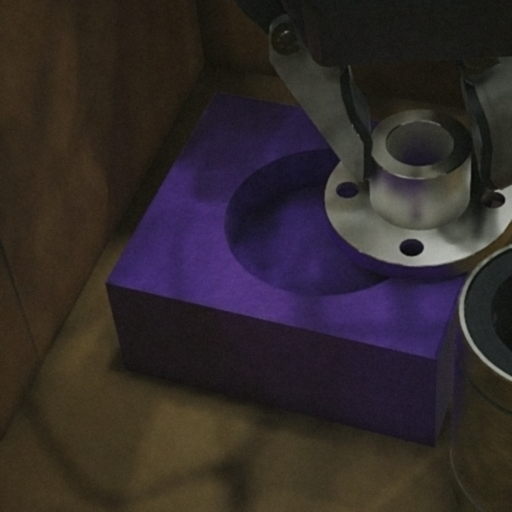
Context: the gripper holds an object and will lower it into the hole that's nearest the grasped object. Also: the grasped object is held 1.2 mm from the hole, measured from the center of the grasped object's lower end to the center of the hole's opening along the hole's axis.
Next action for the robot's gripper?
Move the object 27.1 mm left. Then push it straight in.

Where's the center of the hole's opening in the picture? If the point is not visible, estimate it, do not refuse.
[326, 218]

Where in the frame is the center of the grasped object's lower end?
[419, 209]

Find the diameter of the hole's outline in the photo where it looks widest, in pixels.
205

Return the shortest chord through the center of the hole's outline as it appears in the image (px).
146

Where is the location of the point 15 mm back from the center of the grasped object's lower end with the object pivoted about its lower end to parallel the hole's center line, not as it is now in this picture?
[420, 172]

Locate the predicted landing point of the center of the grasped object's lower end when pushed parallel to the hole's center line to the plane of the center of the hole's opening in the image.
[419, 212]

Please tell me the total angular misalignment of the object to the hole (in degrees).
1
